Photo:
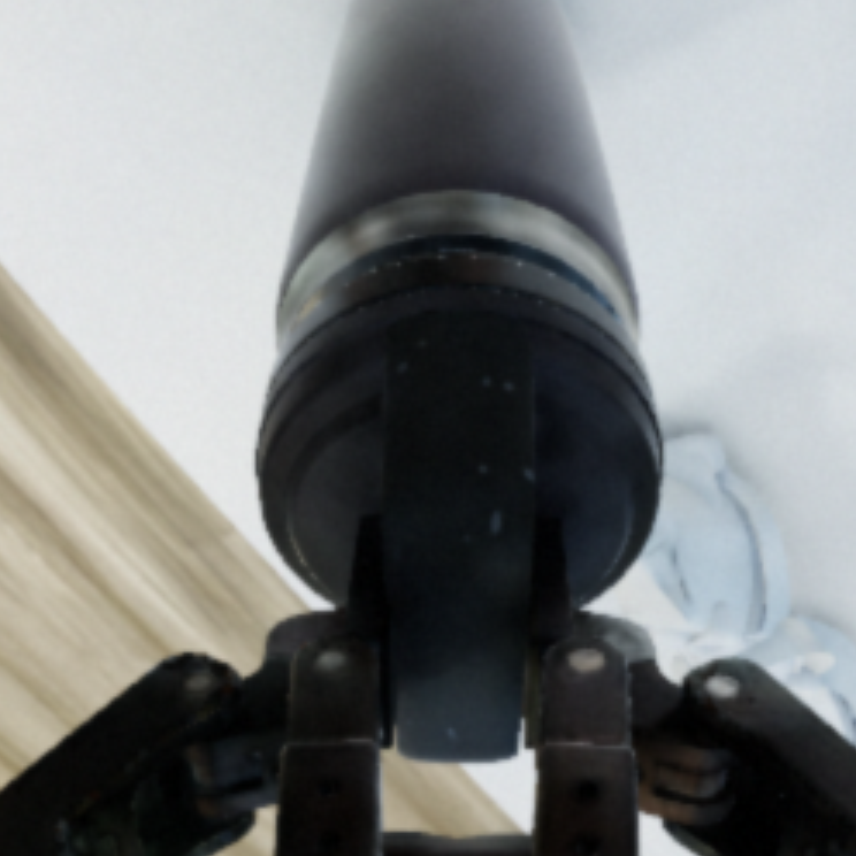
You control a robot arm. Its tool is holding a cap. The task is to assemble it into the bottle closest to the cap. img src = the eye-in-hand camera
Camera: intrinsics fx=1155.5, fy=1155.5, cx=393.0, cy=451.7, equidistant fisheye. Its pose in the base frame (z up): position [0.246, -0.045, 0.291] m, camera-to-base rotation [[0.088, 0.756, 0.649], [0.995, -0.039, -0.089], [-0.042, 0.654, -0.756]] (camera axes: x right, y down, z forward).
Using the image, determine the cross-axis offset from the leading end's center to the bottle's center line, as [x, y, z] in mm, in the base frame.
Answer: [9.8, -0.8, 0.0]

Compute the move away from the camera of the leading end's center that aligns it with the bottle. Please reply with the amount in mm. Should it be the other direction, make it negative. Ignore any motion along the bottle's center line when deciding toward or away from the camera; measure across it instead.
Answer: 10

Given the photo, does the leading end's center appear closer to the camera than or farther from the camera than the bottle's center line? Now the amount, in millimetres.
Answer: closer, 10 mm

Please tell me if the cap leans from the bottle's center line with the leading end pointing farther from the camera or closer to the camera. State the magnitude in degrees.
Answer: 0°
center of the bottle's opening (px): [458, 387]
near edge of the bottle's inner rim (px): [457, 248]
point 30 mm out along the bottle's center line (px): [458, 479]
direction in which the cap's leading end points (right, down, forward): [0.05, -0.65, 0.75]
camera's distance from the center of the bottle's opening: 25.3 cm
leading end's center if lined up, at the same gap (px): [458, 434]
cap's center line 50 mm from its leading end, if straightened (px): [459, 578]
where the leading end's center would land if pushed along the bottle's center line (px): [459, 350]
